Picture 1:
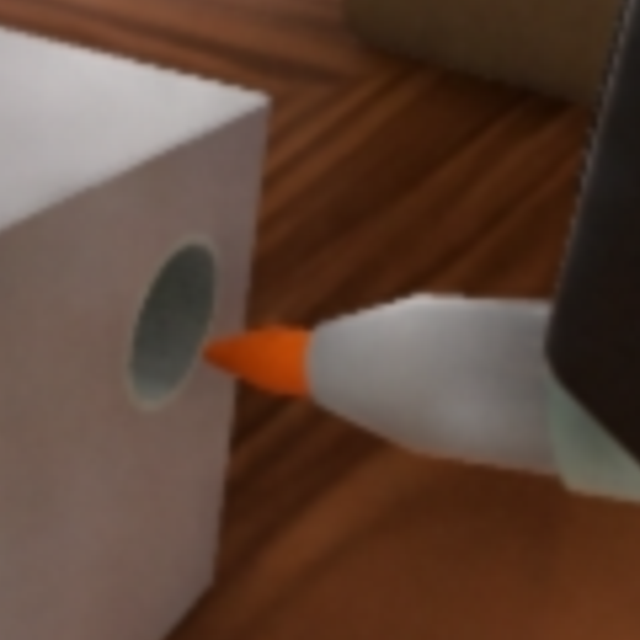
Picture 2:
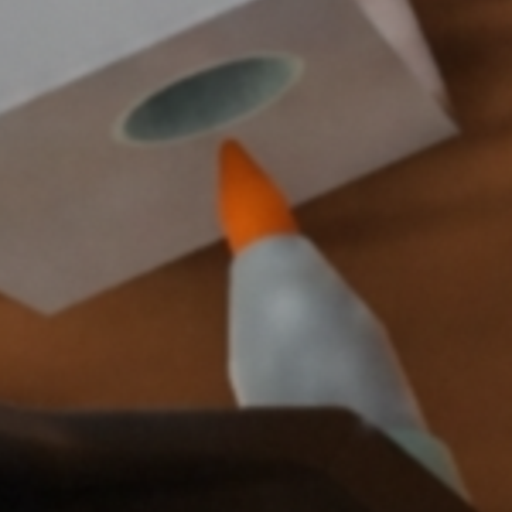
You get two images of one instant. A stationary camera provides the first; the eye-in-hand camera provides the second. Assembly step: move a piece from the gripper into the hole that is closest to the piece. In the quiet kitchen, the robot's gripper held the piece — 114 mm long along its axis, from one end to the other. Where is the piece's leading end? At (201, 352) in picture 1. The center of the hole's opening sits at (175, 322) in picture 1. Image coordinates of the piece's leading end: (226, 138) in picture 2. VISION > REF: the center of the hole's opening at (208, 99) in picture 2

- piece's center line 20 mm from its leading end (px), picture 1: (474, 379)
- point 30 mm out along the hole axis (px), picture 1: (592, 475)
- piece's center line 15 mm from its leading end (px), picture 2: (298, 334)
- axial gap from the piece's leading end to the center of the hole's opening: 2.4 mm
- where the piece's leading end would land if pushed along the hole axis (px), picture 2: (213, 105)
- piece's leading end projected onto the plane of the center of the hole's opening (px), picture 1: (173, 341)
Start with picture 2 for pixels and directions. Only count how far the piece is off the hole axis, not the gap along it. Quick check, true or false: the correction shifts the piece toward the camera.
True
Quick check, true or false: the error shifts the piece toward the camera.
False
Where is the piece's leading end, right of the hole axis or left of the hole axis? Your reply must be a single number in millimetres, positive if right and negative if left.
0.2
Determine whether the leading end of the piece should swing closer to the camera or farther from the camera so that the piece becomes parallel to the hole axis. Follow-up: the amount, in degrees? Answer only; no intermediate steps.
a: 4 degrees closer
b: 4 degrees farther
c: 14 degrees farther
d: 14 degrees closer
d
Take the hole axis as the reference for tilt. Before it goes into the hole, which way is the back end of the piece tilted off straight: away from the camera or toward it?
The back end is tilted 14° toward the camera.
